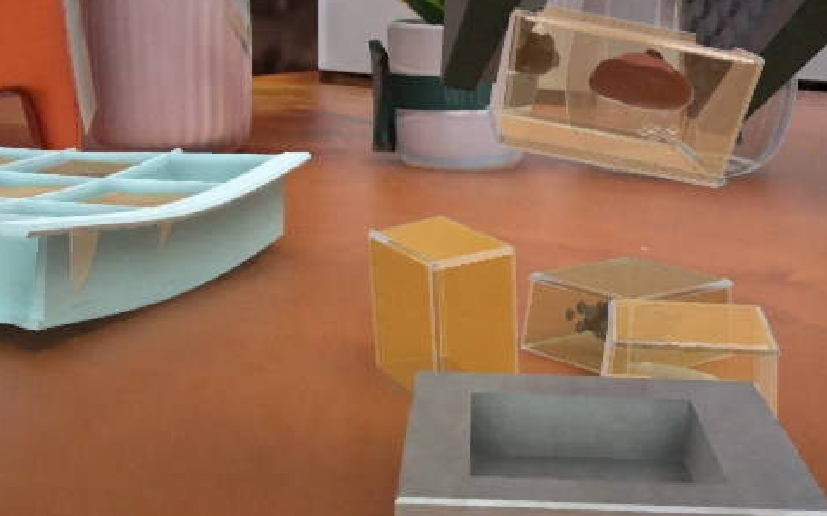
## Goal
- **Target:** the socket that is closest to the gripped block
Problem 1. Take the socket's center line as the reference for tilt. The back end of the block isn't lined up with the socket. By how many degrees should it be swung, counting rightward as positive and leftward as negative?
-9.4°

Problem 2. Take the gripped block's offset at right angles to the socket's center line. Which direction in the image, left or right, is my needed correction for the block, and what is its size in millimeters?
Right, 1.3 mm

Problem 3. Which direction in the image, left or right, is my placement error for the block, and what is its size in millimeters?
Left, 1.3 mm

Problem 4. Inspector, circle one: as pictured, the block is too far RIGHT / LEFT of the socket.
Left

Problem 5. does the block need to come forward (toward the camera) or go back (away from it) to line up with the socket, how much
forward, 3.5 mm
